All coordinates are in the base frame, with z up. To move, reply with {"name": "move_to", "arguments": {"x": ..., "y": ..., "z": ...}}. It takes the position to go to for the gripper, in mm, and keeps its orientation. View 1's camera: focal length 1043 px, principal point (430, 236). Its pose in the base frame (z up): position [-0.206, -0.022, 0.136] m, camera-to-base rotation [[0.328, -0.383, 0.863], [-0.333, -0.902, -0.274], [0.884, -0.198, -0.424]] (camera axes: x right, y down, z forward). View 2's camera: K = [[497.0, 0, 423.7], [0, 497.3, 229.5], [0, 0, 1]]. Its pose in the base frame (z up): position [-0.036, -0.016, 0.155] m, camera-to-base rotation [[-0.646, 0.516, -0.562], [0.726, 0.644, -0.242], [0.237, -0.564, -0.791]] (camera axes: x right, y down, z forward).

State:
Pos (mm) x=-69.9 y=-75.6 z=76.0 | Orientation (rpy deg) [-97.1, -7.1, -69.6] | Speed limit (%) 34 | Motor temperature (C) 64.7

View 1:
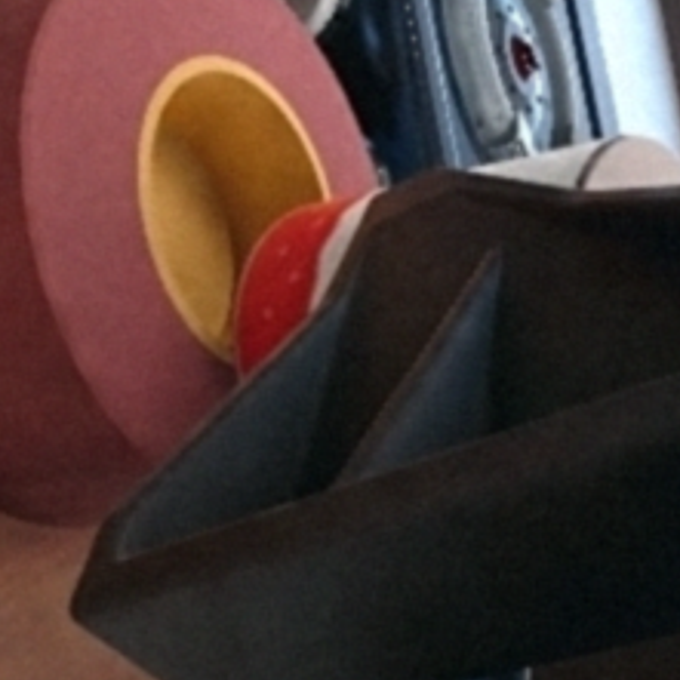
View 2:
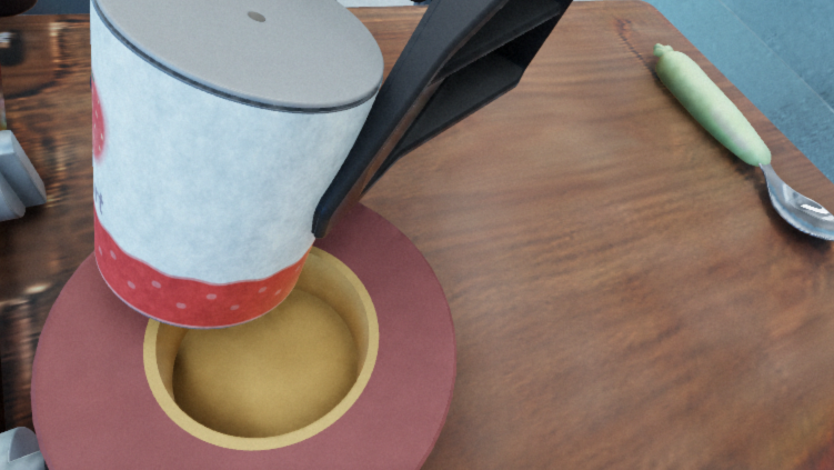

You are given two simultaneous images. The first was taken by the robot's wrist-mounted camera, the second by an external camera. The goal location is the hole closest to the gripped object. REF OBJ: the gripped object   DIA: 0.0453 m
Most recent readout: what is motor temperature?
64.7 C
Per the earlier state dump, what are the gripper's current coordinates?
x=-69.9 y=-75.6 z=76.0
